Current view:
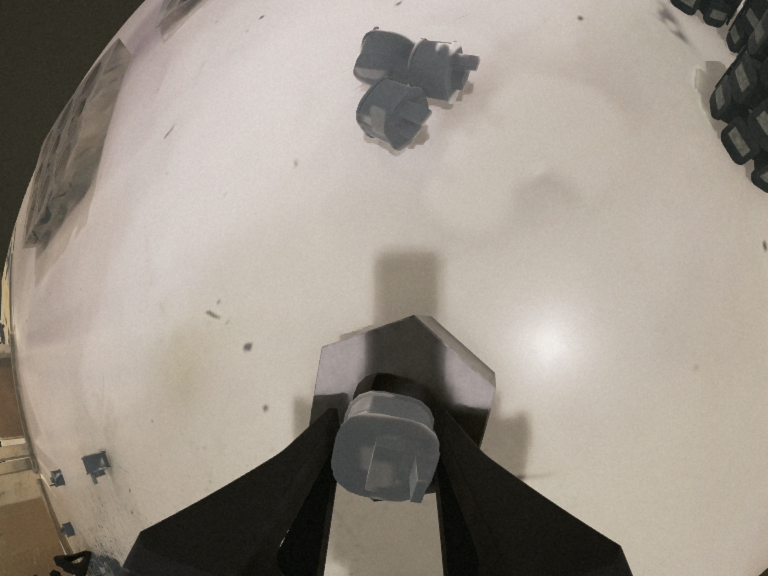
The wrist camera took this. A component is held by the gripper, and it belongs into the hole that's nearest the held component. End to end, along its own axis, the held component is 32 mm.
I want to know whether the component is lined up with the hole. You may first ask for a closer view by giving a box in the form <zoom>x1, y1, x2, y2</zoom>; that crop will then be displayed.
<zoom>260, 320, 450, 510</zoom>
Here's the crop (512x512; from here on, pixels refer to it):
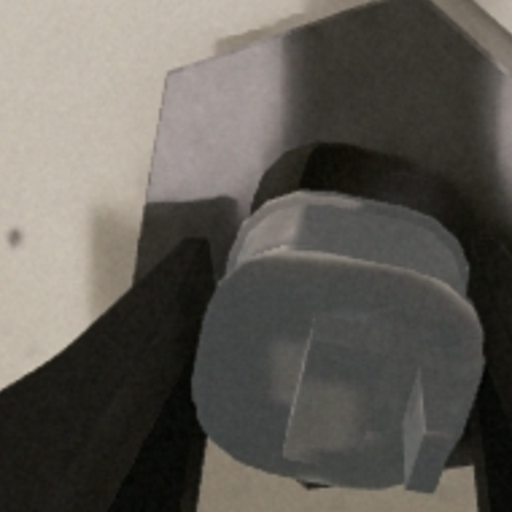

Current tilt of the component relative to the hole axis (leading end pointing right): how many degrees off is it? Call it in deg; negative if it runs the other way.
-15.6

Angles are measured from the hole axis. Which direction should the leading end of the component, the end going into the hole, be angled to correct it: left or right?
right

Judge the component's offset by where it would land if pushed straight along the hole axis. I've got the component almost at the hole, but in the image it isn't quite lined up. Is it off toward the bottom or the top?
bottom

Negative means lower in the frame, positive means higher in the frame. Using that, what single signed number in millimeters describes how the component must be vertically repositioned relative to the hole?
+4 mm

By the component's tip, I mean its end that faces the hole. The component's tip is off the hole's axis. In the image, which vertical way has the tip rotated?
Up

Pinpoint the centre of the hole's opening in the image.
(356, 264)

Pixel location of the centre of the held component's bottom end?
(342, 304)

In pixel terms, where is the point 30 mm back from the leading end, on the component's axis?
(331, 433)

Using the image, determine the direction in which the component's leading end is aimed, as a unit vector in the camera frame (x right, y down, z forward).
[0.05, -0.03, 1.00]

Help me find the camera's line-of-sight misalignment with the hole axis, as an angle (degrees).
23.6 deg

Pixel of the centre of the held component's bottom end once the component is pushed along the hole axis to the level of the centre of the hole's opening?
(356, 290)
